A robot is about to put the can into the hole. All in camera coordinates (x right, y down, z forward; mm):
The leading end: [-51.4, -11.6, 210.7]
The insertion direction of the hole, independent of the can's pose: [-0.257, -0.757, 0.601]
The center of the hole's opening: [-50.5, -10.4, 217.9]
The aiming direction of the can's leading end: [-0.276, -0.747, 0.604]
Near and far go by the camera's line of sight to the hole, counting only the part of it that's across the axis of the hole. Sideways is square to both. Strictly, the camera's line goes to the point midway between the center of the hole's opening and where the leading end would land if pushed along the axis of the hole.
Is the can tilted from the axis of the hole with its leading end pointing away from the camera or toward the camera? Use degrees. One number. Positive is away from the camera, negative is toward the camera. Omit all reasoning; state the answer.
1
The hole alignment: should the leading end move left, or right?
Right
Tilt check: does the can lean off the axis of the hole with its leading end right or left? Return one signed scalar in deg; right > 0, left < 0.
-1
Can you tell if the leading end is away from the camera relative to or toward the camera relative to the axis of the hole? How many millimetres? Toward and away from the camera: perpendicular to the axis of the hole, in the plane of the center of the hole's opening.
6.2 mm toward
